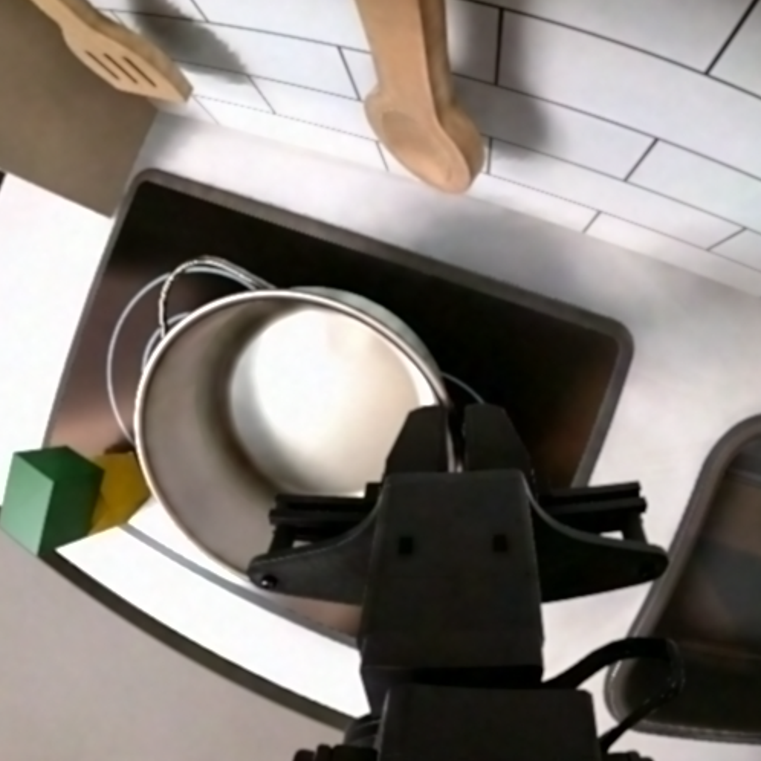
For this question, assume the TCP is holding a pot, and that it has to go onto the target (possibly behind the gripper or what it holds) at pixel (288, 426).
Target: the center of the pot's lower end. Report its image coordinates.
(322, 409)
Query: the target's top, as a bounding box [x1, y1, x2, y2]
[43, 177, 623, 682]
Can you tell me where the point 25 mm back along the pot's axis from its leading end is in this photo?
(306, 432)
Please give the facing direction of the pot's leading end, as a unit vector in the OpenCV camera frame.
[0.16, -0.11, 0.98]
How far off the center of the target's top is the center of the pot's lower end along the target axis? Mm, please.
18.3 mm
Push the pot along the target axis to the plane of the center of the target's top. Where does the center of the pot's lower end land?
(332, 406)
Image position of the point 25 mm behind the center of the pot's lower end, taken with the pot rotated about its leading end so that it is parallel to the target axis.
(305, 414)
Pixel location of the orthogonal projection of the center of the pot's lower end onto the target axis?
(275, 430)
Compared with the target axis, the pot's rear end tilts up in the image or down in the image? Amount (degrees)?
16° down
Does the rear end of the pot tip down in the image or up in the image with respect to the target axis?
Down
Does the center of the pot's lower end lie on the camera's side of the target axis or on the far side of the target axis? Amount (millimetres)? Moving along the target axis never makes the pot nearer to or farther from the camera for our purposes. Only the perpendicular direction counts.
23.0 mm to the camera's side
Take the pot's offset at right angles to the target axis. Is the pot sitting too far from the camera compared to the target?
No
